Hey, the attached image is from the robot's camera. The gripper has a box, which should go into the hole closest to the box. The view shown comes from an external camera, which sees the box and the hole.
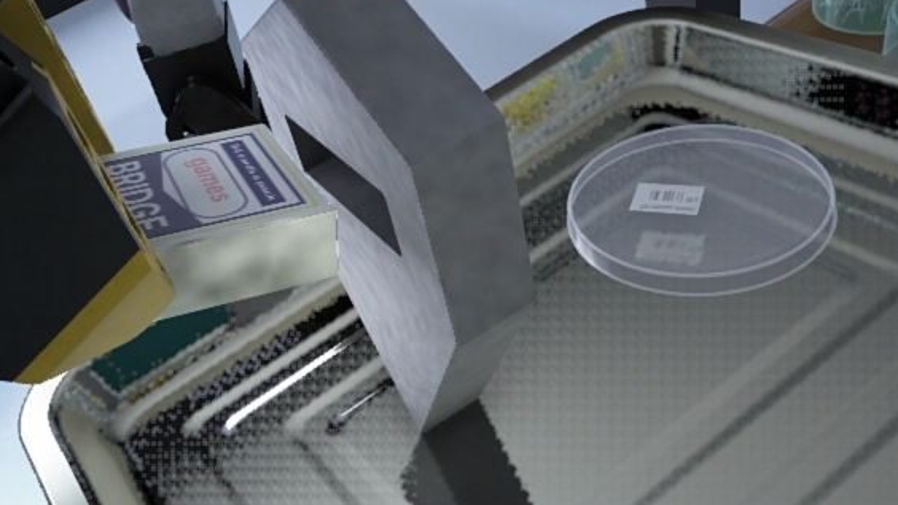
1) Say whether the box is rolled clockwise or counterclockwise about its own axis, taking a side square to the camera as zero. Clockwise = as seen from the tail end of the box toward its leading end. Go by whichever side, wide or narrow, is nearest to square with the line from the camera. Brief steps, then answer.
Across its leading end, its midline runs from (298, 160) to (302, 224)
Square to the camera, that would run from (292, 157) to (308, 228)
So it's rolled about 30° clockwise
=> clockwise
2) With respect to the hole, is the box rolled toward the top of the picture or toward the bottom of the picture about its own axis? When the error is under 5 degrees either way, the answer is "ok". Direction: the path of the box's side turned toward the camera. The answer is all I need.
ok
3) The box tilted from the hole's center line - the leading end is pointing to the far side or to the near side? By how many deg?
3 degrees to the far side
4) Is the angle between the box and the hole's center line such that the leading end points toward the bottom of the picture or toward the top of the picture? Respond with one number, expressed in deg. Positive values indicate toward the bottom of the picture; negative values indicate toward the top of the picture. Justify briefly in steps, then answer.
Leading end at (300, 193)
30 mm back along its center line: (189, 217)
If it were straight, that would be at (200, 247)
The difference has a component of 31.1 px toward the top of the picture
At about 3.91 px/mm, that's 31.1 / 3.91 = 8.0 mm
Its tail end leans asin(8.0 / 30) = 15° that way, so its leading end points toward the bottom of the picture
=> 15
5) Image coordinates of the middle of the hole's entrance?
(339, 180)
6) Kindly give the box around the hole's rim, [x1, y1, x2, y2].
[283, 112, 402, 258]
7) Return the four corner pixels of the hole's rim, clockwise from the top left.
(283, 112), (384, 193), (402, 258), (303, 170)
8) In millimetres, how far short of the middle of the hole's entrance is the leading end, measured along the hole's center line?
11.4 mm
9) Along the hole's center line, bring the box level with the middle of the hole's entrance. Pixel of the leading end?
(336, 173)
